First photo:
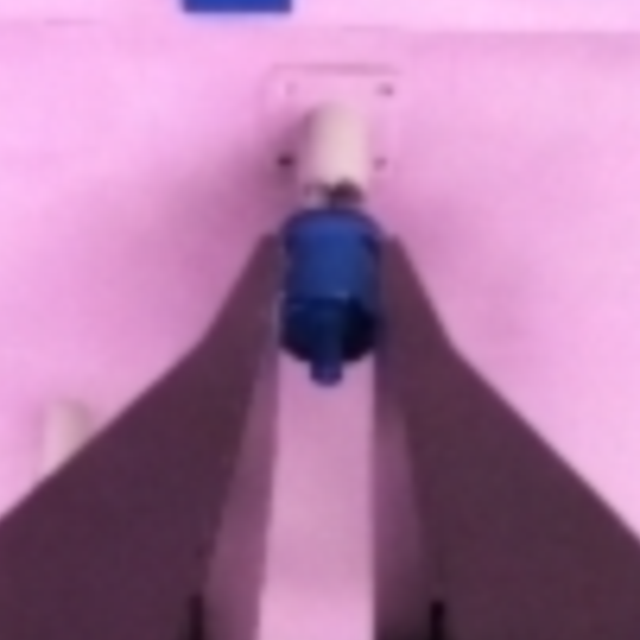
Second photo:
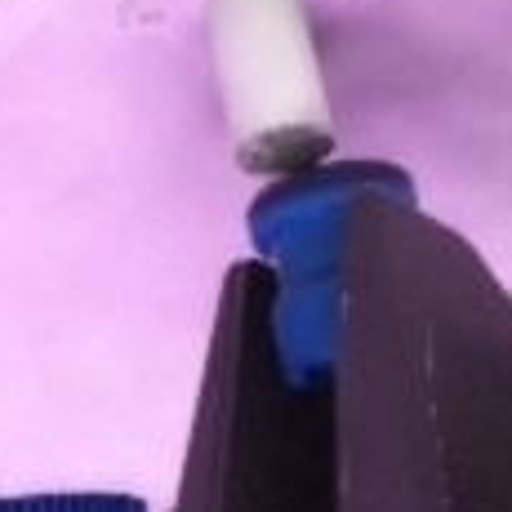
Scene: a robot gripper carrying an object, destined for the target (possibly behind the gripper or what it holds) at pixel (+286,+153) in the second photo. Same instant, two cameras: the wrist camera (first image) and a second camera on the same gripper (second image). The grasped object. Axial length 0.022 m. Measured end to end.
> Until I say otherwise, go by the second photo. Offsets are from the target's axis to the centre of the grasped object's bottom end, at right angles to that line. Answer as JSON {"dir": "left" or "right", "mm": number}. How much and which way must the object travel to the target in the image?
{"dir": "left", "mm": 2.6}

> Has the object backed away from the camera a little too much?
Yes
